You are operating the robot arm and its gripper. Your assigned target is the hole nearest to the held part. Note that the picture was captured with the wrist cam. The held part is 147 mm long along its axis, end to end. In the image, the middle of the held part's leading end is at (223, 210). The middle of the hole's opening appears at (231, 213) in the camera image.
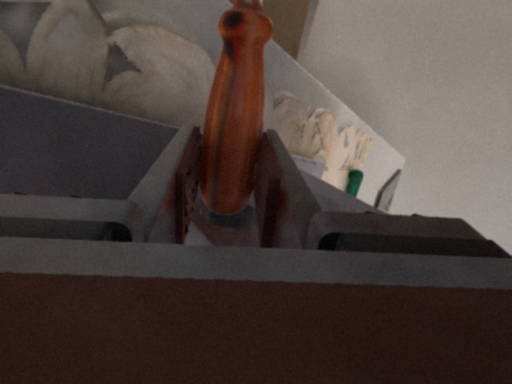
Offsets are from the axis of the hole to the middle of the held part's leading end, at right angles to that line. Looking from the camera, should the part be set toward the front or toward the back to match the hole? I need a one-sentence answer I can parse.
It should be set toward the back.
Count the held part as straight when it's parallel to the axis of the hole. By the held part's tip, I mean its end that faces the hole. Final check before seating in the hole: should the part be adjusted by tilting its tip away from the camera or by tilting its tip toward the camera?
It should be adjusted by tilting its tip 2° toward the camera.
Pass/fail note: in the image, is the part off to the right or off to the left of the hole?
Off to the left
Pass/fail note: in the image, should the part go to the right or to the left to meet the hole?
To the right
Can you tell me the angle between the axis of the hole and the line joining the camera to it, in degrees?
64°
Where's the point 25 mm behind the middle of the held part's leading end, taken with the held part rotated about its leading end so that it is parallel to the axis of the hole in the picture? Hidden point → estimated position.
(232, 144)
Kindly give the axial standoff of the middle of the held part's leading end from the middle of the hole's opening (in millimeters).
2 mm
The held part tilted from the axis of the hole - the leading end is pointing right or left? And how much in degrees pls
Right, 1°
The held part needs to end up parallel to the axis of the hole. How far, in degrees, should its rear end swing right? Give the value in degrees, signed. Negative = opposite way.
1
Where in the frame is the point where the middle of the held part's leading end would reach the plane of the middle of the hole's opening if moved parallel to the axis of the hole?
(223, 214)
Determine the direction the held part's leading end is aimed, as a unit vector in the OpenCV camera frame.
[-0.15, 0.91, 0.39]
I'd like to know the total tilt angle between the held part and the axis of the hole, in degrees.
2°
